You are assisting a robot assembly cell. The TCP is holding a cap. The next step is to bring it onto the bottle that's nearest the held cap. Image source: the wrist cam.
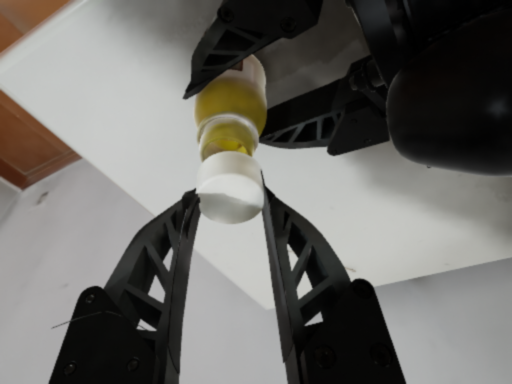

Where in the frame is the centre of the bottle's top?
[227, 159]
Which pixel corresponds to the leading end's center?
[230, 177]
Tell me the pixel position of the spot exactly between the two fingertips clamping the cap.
[230, 179]
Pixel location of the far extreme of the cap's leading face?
[228, 201]
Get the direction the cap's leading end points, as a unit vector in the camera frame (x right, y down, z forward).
[-0.06, -0.68, 0.73]
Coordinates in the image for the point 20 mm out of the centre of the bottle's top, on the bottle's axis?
[224, 188]
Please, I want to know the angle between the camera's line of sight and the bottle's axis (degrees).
41 degrees
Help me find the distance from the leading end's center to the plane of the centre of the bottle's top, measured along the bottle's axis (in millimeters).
9.7 mm
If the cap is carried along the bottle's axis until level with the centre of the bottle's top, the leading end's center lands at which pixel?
[231, 163]
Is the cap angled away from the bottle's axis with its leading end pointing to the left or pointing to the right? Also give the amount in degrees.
left, 3 degrees
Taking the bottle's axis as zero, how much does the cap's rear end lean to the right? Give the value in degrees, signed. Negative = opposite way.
3
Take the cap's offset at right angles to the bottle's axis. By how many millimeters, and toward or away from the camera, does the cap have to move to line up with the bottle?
2.7 mm toward the camera.
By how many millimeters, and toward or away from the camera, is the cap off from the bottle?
2.7 mm away from the camera.
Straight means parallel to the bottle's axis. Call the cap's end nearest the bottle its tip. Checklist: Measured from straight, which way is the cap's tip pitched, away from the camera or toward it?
The tip is pitched 5° away from the camera.
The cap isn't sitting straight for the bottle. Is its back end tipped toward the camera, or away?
Toward
